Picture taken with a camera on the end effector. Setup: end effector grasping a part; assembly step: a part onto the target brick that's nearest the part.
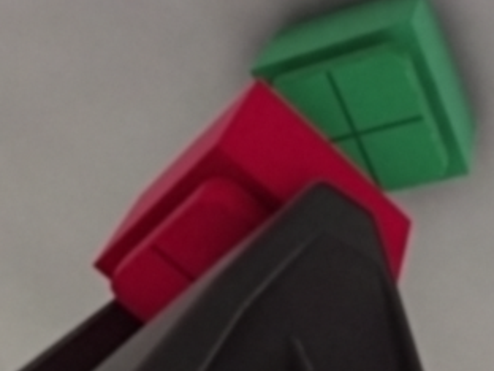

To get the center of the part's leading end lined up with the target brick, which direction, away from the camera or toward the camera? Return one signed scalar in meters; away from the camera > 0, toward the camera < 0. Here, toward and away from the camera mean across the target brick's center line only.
-0.0037
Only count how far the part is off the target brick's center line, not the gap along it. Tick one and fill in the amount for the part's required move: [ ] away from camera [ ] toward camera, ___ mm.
Toward camera, 3.7 mm
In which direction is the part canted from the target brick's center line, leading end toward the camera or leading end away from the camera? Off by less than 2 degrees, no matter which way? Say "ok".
ok
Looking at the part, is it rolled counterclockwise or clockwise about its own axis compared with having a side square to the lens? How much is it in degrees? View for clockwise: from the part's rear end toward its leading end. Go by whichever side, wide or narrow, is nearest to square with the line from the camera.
Clockwise, 20.4 degrees
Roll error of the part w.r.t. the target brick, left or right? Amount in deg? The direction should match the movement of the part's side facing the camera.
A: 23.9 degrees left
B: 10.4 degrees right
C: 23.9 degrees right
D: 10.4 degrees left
A
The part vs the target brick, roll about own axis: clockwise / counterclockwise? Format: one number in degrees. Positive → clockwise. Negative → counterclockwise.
-23.9
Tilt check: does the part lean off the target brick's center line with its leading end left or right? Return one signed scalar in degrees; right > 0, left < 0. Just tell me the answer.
-0.5
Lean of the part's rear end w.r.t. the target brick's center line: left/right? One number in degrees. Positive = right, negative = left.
+0.5
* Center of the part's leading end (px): (270, 207)
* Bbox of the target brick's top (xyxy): [259, 48, 450, 210]
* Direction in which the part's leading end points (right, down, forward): [0.29, -0.61, 0.74]
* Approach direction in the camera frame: [0.30, -0.61, 0.73]
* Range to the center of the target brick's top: 14.8 cm
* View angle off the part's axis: 37.8 degrees
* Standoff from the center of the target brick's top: 0.0243 m
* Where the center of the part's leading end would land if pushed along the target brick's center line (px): (306, 132)
